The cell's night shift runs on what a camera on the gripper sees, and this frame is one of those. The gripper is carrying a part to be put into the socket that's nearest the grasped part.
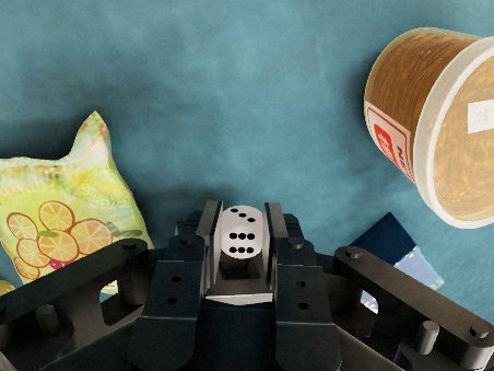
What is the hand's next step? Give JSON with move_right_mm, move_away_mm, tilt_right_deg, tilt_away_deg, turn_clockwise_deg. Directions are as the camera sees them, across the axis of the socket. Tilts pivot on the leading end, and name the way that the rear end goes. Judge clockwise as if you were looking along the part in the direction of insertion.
{"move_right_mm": 0.3, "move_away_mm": -2.3, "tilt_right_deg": 8, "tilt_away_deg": 1, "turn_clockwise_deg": -14}
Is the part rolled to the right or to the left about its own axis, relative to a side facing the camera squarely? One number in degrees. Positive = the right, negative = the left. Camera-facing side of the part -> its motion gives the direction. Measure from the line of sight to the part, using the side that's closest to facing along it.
1
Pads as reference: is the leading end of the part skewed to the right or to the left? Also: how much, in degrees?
0°
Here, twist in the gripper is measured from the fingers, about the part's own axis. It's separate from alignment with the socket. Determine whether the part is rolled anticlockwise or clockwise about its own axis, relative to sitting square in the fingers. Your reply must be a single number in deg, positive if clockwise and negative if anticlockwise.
-1
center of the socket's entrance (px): (237, 266)
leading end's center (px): (241, 247)
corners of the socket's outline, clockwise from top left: (215, 253), (251, 253), (261, 278), (222, 280)
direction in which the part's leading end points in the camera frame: [-0.01, 0.91, 0.42]
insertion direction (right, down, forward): [-0.15, 0.89, 0.43]
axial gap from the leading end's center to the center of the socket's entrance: 9.8 mm
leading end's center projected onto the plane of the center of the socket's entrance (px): (237, 263)
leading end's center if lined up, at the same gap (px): (241, 250)
